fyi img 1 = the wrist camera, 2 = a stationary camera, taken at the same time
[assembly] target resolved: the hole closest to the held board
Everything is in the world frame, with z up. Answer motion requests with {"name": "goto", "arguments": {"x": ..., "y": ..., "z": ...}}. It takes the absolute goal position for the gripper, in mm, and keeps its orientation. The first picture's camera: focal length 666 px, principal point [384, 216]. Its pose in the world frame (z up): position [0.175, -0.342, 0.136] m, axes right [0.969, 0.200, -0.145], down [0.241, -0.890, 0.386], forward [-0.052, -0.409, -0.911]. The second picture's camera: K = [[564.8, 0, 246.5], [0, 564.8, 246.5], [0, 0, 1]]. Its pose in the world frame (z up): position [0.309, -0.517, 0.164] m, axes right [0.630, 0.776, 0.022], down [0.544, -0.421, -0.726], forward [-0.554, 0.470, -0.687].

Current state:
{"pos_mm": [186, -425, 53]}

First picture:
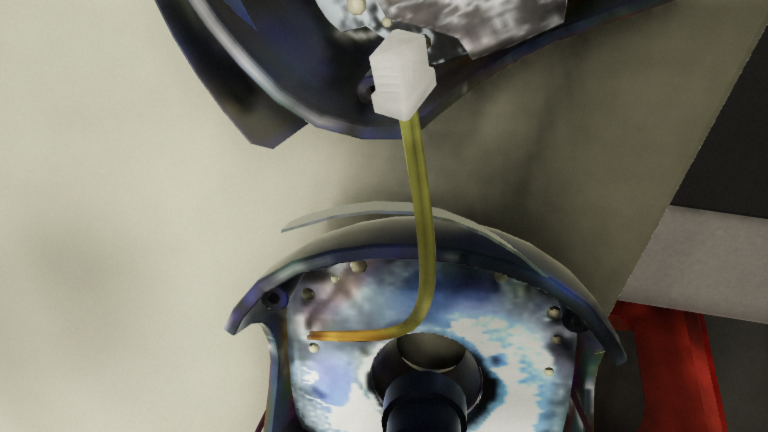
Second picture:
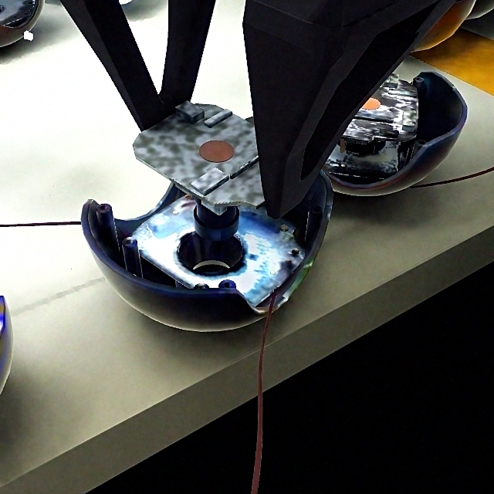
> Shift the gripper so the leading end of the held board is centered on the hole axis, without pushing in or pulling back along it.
{"name": "goto", "arguments": {"x": 186, "y": -428, "z": 53}}
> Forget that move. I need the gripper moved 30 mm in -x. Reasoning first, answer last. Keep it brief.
Now at [186, -425, 53]
Move by [-30, 0, 0]
x: 186 - 30 = 156
y: -425 + 0 = -425
z: 53 + 0 = 53
Final answer: {"name": "goto", "arguments": {"x": 156, "y": -425, "z": 53}}
